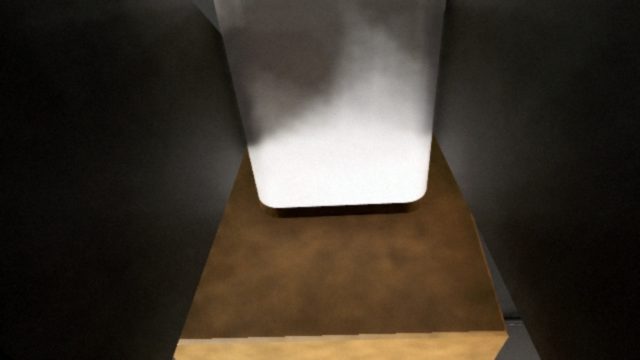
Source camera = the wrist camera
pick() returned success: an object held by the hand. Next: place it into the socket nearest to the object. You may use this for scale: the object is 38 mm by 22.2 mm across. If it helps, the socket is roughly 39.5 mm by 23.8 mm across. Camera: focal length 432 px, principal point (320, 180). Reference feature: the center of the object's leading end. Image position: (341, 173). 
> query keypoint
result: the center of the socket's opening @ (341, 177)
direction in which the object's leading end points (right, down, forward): [0.08, 0.76, 0.64]
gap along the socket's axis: 4.4 mm
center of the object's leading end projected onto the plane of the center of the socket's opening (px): (341, 185)
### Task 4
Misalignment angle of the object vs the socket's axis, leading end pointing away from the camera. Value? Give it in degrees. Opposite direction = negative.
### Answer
-8
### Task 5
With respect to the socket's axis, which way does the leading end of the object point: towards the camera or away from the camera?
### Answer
towards
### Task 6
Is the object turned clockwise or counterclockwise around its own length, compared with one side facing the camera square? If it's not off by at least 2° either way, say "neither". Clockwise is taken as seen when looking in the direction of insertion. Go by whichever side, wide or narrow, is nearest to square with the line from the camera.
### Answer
neither
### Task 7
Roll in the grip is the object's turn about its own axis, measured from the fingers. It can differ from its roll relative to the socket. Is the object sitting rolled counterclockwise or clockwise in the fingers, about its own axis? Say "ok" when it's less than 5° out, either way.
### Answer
ok
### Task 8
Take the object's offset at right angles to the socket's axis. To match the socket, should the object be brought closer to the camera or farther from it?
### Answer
Farther
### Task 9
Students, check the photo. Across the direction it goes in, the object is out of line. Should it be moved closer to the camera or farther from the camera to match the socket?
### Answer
Farther
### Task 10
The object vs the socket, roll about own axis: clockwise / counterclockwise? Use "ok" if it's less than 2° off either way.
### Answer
ok
